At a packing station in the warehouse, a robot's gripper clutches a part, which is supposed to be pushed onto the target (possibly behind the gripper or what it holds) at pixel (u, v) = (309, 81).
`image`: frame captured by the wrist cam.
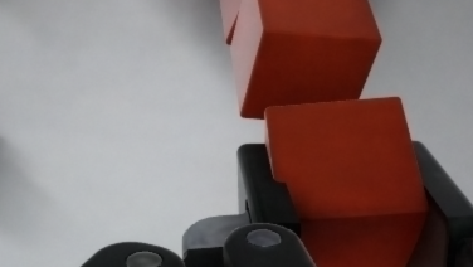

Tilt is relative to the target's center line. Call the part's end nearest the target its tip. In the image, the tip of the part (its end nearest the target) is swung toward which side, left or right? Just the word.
right
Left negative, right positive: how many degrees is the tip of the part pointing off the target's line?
3°
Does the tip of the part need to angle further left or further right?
Further left
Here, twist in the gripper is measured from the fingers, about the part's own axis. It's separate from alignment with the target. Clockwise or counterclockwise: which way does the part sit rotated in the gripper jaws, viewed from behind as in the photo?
Counterclockwise
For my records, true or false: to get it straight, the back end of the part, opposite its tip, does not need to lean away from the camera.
True
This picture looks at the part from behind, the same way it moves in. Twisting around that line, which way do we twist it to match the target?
Clockwise.
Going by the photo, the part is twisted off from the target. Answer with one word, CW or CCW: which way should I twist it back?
CW
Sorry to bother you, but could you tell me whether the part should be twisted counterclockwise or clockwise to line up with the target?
Clockwise
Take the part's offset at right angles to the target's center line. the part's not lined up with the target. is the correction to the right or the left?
to the left
